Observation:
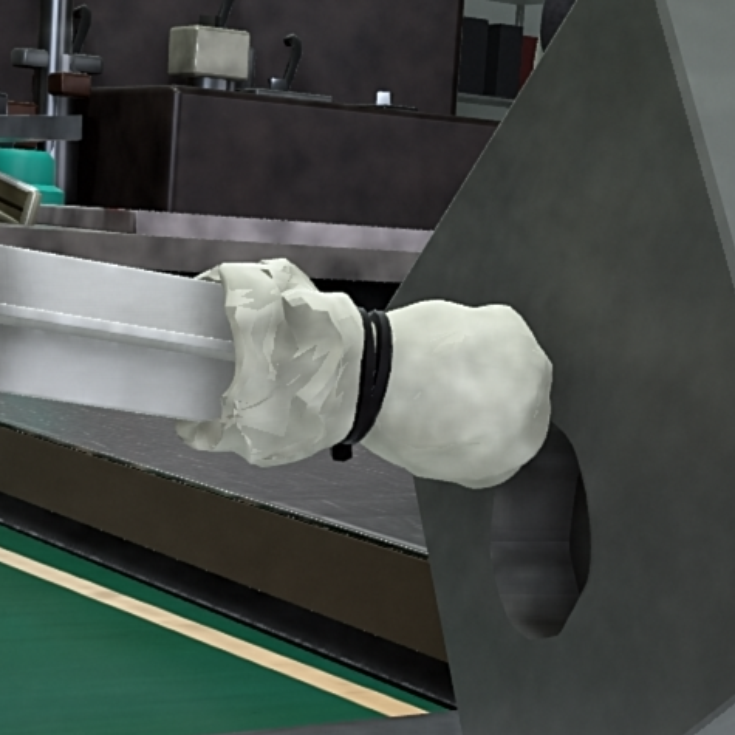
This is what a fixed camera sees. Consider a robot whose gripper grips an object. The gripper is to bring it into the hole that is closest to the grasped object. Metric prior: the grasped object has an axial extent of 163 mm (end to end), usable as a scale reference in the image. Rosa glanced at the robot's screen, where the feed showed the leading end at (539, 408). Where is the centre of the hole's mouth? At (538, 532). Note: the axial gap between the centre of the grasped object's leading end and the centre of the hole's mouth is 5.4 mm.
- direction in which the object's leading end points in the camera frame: [0.93, 0.11, 0.34]

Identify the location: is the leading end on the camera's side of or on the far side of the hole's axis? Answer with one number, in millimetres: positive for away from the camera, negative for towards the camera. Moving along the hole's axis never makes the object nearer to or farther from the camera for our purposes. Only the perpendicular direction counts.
-10

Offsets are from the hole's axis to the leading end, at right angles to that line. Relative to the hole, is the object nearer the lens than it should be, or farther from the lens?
Nearer
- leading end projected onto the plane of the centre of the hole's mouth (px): (584, 409)

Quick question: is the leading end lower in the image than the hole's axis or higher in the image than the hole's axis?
higher

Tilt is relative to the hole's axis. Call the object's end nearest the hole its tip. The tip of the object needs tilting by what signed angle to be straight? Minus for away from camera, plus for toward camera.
-3°

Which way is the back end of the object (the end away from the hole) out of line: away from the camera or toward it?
Away from the camera
